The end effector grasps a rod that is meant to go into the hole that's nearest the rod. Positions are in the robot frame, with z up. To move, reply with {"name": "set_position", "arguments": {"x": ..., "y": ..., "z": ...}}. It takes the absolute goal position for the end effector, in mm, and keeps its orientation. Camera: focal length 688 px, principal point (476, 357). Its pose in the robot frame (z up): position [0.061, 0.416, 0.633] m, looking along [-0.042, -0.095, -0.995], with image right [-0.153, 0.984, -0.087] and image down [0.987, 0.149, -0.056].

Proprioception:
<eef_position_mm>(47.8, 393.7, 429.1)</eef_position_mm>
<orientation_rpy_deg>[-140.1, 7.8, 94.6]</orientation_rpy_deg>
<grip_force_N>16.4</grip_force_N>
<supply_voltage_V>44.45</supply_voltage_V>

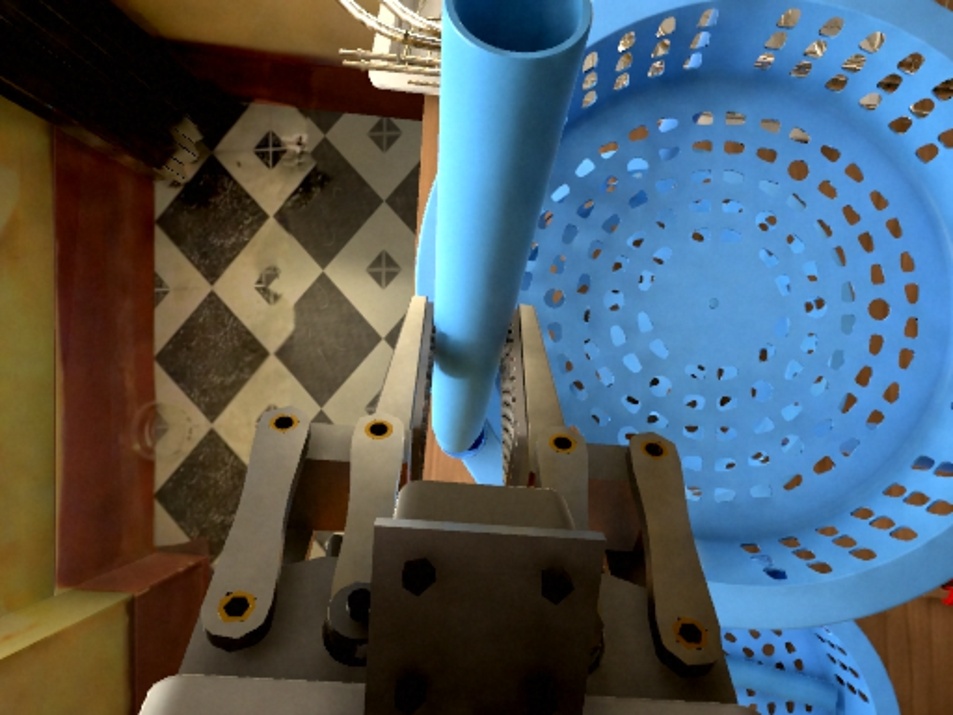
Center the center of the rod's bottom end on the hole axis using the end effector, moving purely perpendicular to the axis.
{"name": "set_position", "arguments": {"x": 47.1, "y": 395.9, "z": 429.1}}
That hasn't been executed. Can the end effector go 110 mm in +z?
{"name": "set_position", "arguments": {"x": 47.8, "y": 393.7, "z": 539.1}}
